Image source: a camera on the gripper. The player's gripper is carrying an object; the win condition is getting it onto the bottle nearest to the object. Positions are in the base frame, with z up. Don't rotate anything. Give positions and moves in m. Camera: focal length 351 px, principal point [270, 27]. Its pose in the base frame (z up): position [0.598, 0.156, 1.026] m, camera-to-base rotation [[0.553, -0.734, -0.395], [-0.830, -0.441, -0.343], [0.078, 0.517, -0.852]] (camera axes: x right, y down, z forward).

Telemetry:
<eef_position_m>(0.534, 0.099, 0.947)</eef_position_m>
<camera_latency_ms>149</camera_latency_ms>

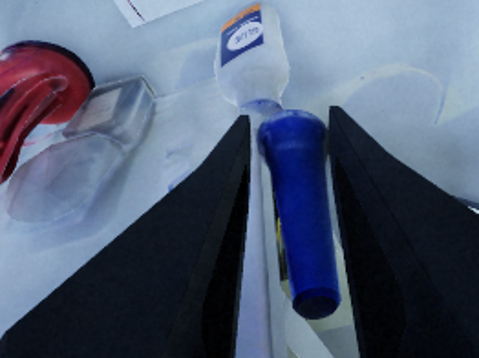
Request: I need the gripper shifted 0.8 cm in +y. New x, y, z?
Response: (0.534, 0.107, 0.947)

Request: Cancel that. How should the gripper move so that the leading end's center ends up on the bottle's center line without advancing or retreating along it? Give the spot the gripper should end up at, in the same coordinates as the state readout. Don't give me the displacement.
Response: (0.516, 0.098, 0.947)
